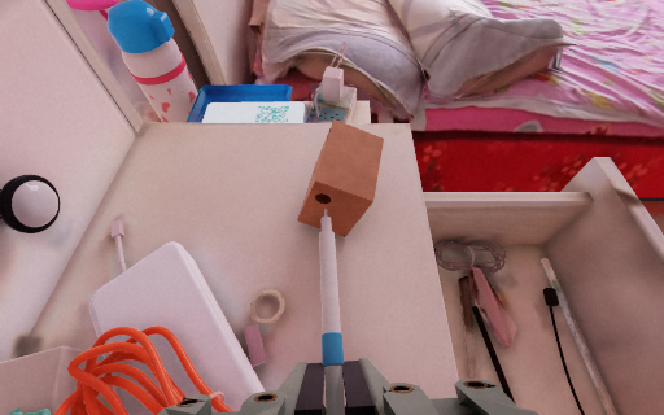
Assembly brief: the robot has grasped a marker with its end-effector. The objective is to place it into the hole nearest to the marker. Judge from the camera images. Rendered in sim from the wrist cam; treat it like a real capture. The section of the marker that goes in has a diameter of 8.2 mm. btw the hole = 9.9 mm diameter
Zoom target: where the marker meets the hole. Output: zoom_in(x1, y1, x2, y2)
zoom_in(260, 150, 390, 280)
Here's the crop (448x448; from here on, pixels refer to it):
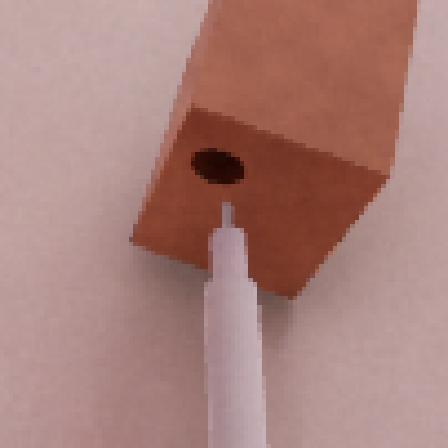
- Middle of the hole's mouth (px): (218, 167)
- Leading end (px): (226, 203)
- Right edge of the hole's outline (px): (245, 174)
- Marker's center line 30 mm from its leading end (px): (234, 372)
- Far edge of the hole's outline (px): (214, 182)
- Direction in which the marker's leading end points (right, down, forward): [-0.05, -0.83, 0.55]
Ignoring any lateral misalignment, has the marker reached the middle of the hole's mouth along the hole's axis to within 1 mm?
No
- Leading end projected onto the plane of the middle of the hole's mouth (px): (238, 158)
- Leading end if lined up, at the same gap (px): (205, 212)
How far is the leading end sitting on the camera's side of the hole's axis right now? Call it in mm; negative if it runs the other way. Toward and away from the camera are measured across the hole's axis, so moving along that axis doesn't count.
4.1
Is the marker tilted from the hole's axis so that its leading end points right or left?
Left
